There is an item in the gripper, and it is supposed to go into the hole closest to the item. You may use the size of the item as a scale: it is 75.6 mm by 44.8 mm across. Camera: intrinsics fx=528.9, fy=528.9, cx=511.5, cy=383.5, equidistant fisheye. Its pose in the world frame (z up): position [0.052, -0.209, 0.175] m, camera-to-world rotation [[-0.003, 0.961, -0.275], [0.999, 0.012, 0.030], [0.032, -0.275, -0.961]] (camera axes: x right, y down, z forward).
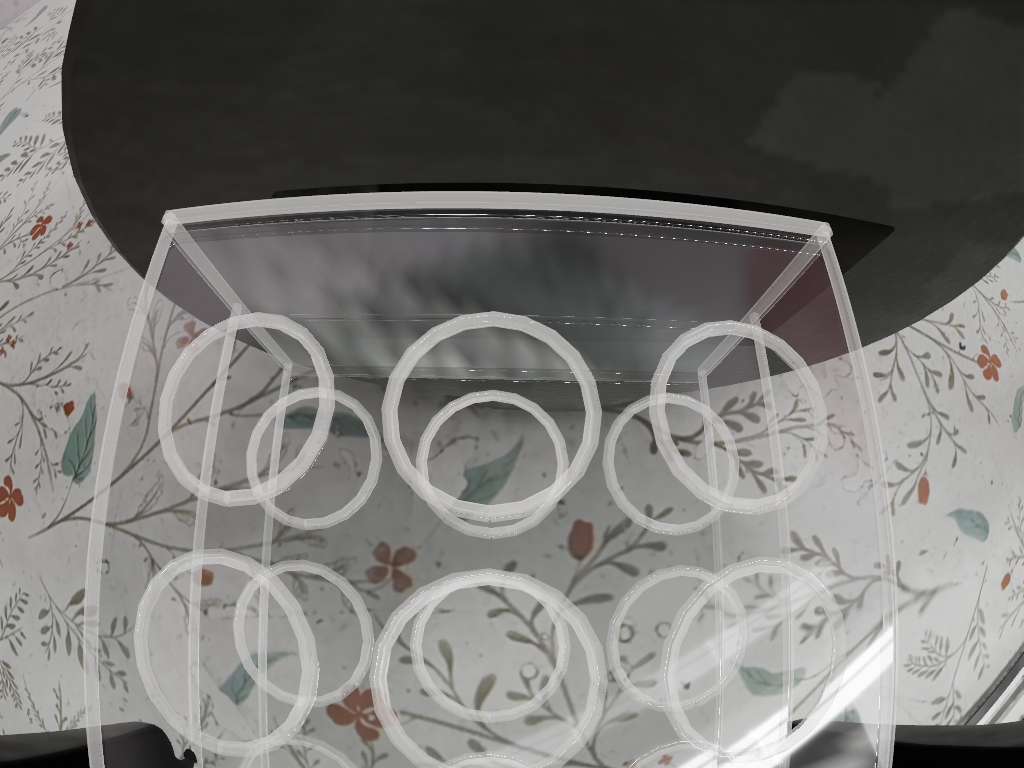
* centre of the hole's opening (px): (587, 284)
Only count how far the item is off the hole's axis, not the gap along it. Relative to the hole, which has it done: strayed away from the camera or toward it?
toward
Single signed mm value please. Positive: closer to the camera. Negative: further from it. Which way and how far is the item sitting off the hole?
5
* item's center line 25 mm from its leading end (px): (491, 487)
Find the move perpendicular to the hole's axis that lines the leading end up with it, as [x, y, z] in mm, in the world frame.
[0.0, 13.3, -3.8]
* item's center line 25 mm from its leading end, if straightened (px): (493, 489)
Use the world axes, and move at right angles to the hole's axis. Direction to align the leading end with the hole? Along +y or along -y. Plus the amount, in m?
+y, 0.013 m
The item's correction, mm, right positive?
13 mm
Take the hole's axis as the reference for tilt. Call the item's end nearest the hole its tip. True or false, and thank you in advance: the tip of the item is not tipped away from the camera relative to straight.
False
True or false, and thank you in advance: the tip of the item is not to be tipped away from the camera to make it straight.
True
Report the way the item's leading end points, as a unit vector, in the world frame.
[-1.00, 0.01, -0.08]
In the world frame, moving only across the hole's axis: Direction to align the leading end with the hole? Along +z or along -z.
-z
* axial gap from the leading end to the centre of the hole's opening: 0.005 m
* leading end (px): (495, 300)
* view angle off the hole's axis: 63°
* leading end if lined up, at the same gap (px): (589, 313)
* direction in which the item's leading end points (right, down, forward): [0.01, -0.94, 0.35]
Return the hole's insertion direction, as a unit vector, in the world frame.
[-1.00, 0.00, 0.00]
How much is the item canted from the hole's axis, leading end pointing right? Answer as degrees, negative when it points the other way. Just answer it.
0
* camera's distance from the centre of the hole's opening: 7.8 cm
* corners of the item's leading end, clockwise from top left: (161, 208), (833, 220), (703, 369), (287, 362)
